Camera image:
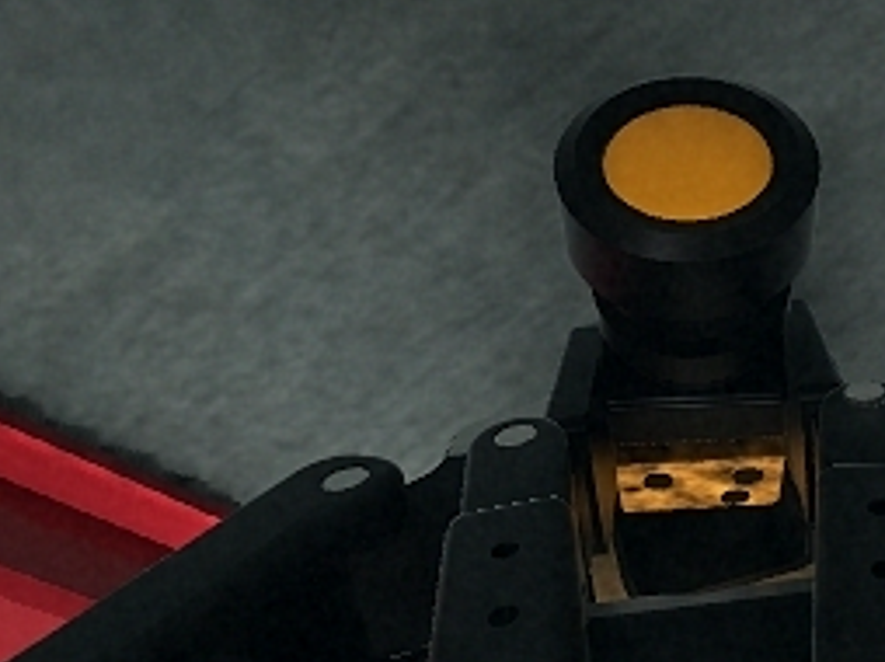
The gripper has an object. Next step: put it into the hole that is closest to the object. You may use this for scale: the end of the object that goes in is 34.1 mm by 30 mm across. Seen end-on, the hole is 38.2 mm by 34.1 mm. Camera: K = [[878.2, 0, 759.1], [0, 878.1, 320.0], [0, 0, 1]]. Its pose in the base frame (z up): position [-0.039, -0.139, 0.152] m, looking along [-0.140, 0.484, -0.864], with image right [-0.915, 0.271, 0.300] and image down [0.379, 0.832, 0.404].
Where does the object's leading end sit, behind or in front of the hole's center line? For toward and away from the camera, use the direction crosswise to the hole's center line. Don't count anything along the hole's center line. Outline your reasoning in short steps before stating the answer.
Leading end at [697, 428], hole at [702, 499]
Gap along the axis ≈ 14.9 mm
Pushed straight in, it lands at [701, 478]
Its miss has a component of 21.0 px away from the viewer
Scale that way ≈ 4.03 px/mm
Offset = 21.0 / 4.03 = 5.2 mm
Answer: behind
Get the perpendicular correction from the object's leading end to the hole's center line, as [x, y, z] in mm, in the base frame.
[1.4, 1.1, 4.9]
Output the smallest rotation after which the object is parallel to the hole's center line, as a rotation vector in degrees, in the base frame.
[12, -3, -2]
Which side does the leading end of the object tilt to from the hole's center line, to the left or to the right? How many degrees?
1° left
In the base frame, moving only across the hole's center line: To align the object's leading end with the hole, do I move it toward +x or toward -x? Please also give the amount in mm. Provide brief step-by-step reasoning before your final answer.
Move to the right ≈ 0.0 mm, along [-0.95, 0.25, 0.20]
Move away from the viewer ≈ -5.2 mm, along [-0.26, -0.21, -0.94]
x: 0.0 × -0.95 + -5.2 × -0.26 = 1.4 mm
Answer: 1.4 mm +x
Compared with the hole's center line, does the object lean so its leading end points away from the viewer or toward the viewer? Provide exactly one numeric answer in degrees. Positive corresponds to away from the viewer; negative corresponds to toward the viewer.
13
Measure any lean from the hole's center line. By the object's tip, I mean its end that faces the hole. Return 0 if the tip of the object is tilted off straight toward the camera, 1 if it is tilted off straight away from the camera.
1
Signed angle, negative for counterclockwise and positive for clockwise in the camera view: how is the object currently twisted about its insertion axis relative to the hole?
13°
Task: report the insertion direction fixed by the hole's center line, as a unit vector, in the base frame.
[0.19, 0.94, -0.27]
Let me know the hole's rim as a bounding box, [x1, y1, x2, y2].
[598, 411, 818, 607]
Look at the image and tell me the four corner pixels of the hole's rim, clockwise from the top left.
[598, 448], [755, 411], [818, 555], [637, 607]
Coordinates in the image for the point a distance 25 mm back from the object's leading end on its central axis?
[695, 355]
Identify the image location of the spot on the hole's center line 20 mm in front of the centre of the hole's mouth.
[697, 431]
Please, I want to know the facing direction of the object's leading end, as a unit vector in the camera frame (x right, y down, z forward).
[-0.04, 0.59, 0.81]
